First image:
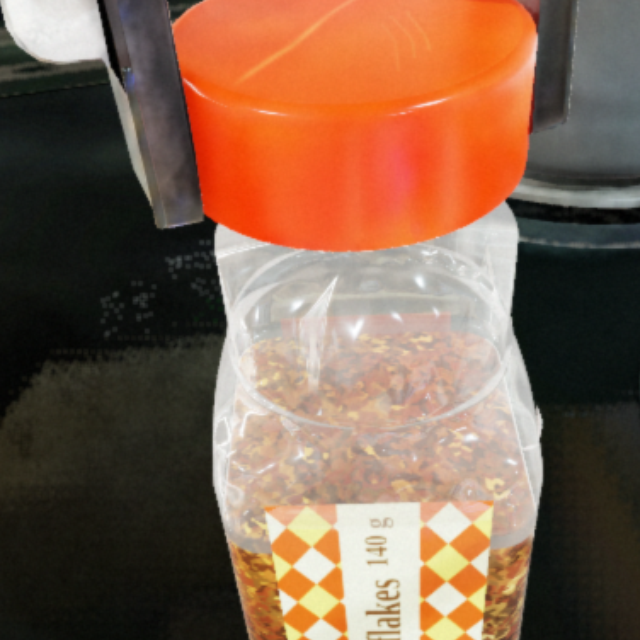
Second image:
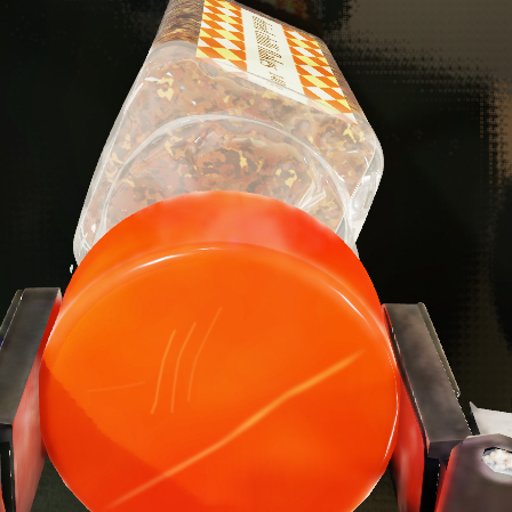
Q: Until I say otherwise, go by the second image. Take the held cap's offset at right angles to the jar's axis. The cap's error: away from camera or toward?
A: Away from the camera.
